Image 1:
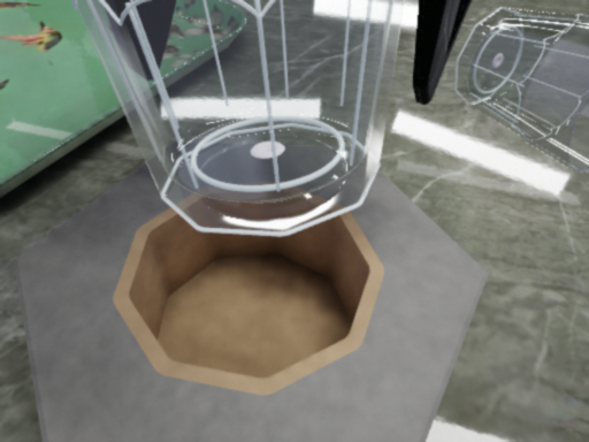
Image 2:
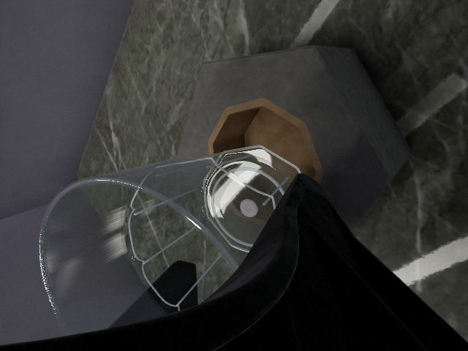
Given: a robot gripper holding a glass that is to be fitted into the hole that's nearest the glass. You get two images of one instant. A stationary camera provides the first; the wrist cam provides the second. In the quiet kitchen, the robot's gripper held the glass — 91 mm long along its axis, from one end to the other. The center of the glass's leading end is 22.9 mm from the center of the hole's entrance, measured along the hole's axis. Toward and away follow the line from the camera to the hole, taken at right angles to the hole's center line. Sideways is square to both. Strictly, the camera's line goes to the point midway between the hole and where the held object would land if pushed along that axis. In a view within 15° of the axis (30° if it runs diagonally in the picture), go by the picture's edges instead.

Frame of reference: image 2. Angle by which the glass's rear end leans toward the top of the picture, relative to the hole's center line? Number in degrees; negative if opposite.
-5
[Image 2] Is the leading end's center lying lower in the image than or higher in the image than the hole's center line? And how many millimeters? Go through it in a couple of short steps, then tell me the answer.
Leading end at x=254, y=202, hole at x=257, y=166
Gap along the axis ≈ 22.9 mm
Pushed straight in, it lands at x=275, y=189
Its miss has a component of 28.5 px toward the bottom of the picture
Scale that way ≈ 1.68 px/mm
Offset = 28.5 / 1.68 = 17.0 mm
Answer: Lower, 17.0 mm
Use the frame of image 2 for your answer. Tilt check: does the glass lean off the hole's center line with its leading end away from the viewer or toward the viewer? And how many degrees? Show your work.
Leading end at x=254, y=202
50 mm back along its center line: x=207, y=247
If it were straight, that would be at x=188, y=243
The difference has a component of 13.3 px toward the viewer
At about 1.51 px/mm, that's 13.3 / 1.51 = 8.8 mm
Its rear end leans asin(8.8 / 50) = 10° that way, so its leading end points away from the viewer
Answer: Away, 10°
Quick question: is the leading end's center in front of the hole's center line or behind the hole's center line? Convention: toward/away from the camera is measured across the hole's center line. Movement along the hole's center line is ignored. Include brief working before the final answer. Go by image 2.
Image 2: leading end at x=254, y=202, hole at x=257, y=166
Image 1: leading end at x=270, y=173, hole at x=251, y=265
Let g be the gap along the axis, d the offset away from image 2's camera, and s the offset downward in image 2
s ≈ 17.0 mm
In image 2 it looks 9.8 mm out along the axis: 0.6 g + 0.8 d - 0.06 s = 9.8
In image 1 it looks 26.6 mm out along the axis: 0.63 g - 0.48 d + 0.62 s = 26.6
Solving: g = 22.8 mm, d = -3.6 mm
Answer: In front
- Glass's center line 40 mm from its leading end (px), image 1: x=252, y=31
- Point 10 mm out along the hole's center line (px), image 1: x=250, y=244
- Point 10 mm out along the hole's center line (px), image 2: x=248, y=171
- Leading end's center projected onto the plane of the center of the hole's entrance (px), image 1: x=271, y=227
